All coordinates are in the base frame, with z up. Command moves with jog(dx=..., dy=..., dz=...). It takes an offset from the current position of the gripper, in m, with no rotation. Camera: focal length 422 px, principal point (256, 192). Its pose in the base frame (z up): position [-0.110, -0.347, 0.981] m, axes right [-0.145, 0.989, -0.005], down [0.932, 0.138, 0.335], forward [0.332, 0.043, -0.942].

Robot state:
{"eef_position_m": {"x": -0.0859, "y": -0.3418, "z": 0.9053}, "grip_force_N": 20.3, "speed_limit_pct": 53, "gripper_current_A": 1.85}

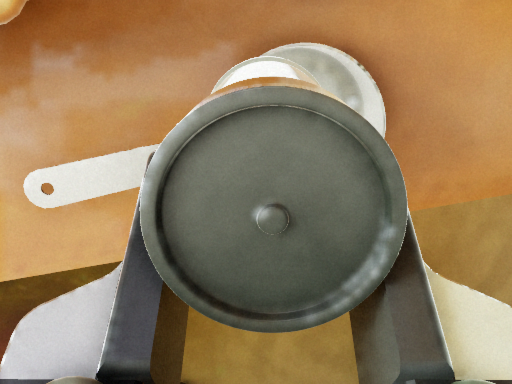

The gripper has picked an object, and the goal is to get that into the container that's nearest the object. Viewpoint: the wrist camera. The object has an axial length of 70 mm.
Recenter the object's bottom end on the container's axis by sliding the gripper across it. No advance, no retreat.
jog(dx=0.0056, dy=0.0128, dz=0.0000)
